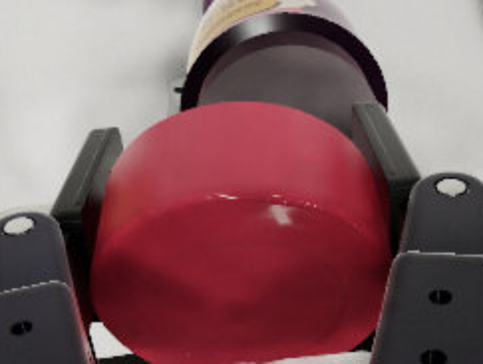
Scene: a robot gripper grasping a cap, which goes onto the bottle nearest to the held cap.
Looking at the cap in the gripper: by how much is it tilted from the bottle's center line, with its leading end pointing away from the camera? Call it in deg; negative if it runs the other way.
-11

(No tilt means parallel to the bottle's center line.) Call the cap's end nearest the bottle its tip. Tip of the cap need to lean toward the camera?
No

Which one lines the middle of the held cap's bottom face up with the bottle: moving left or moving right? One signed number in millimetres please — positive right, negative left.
+11.0

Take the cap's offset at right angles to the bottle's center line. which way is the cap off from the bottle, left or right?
left

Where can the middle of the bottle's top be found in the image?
[288, 135]

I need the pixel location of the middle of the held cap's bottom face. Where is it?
[240, 212]

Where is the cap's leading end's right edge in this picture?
[375, 199]

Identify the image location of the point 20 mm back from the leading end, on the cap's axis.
[243, 298]

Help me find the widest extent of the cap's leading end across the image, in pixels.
270 px

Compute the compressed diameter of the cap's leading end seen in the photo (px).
196 px

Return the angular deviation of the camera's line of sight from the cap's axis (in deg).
44°

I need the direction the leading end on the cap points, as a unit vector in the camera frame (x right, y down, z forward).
[-0.02, -0.55, 0.83]

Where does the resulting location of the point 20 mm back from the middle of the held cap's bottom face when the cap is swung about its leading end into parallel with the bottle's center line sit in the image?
[241, 281]

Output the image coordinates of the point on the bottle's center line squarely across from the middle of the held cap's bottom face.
[300, 207]

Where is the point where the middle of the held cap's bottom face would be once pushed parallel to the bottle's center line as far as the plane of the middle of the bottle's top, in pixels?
[239, 139]
